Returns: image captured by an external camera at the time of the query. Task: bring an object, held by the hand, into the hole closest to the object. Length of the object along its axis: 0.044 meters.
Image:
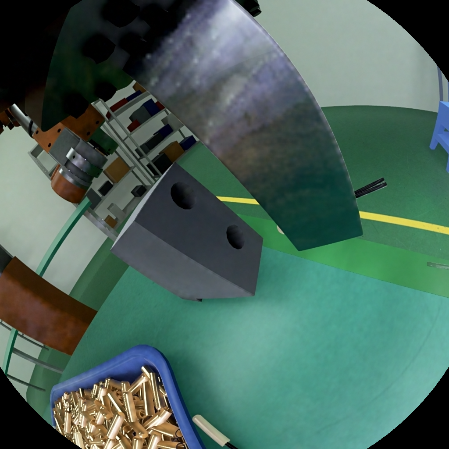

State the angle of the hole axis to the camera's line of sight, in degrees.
51

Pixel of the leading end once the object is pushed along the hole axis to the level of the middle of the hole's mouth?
(242, 241)

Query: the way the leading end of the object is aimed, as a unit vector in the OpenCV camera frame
[-0.63, 0.35, 0.70]

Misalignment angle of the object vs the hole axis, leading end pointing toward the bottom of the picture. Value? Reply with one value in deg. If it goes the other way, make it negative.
3

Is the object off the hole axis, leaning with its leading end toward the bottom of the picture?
Yes

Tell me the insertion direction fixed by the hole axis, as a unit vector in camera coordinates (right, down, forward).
[-0.68, 0.31, 0.66]

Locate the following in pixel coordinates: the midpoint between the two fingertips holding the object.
(325, 215)

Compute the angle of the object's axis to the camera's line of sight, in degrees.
61

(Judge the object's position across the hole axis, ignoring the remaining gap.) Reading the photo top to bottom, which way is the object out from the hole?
Toward the bottom

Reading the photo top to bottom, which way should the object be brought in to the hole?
Toward the top

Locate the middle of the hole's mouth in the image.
(235, 236)

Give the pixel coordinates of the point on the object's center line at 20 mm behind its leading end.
(324, 208)

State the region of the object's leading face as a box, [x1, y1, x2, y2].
[275, 221, 283, 235]

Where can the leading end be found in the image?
(279, 228)

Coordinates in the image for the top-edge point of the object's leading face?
(277, 221)

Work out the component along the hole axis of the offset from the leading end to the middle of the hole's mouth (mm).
20.1

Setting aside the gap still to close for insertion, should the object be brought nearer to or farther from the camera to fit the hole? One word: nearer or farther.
nearer

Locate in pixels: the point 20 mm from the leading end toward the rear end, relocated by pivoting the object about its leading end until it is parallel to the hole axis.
(326, 211)

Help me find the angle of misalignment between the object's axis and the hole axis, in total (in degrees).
5
